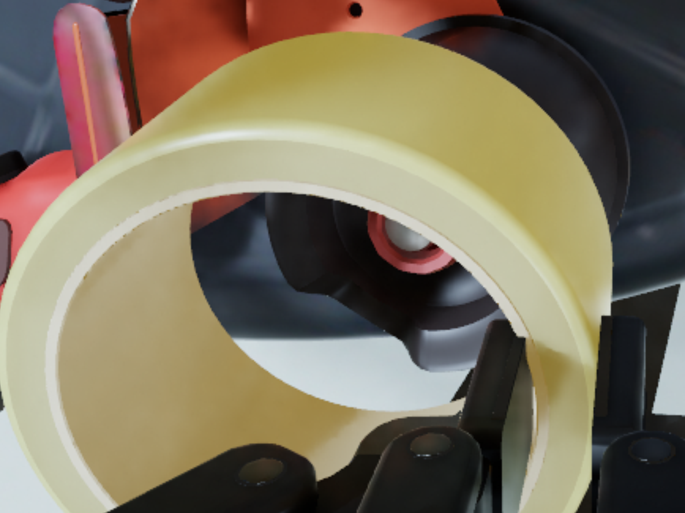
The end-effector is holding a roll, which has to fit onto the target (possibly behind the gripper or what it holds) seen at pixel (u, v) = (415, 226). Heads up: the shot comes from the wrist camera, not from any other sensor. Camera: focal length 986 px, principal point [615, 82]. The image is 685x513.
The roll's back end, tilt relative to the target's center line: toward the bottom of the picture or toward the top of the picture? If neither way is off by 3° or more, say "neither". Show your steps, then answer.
Leading end at [375, 256]
30 mm back along its center line: [332, 341]
If it were straight, that would be at [309, 315]
The difference has a component of 26.2 px toward the bottom of the picture
At about 5.31 px/mm, that's 26.2 / 5.31 = 4.9 mm
Its back end leans asin(4.9 / 30) = 9° that way, so its leading end points toward the top of the picture
Final answer: down
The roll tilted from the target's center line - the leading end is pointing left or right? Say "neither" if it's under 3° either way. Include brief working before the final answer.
Leading end at [375, 256]
30 mm back along its center line: [332, 341]
If it were straight, that would be at [309, 315]
The difference has a component of 20.0 px right
At about 5.33 px/mm, that's 20.0 / 5.33 = 3.8 mm
Its back end leans asin(3.8 / 30) = 7° that way, so its leading end points left
Final answer: left
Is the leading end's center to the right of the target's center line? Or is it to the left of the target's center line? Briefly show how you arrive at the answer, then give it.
Leading end at [375, 256], target at [415, 226]
Gap along the axis ≈ 12.5 mm
Pushed straight on, it lands at [397, 237]
Its miss has a component of 18.2 px left
Scale that way ≈ 4.38 px/mm
Offset = 18.2 / 4.38 = 4.2 mm
Final answer: left
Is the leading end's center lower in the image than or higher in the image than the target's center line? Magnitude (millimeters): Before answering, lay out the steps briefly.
Leading end at [375, 256], target at [415, 226]
Gap along the axis ≈ 12.5 mm
Pushed straight on, it lands at [397, 237]
Its miss has a component of 12.1 px toward the bottom of the picture
Scale that way ≈ 4.39 px/mm
Offset = 12.1 / 4.39 = 2.8 mm
Final answer: lower, 2.8 mm
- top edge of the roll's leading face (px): [353, 29]
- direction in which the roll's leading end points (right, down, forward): [0.02, -0.33, 0.94]
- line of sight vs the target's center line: 27°
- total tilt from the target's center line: 12°
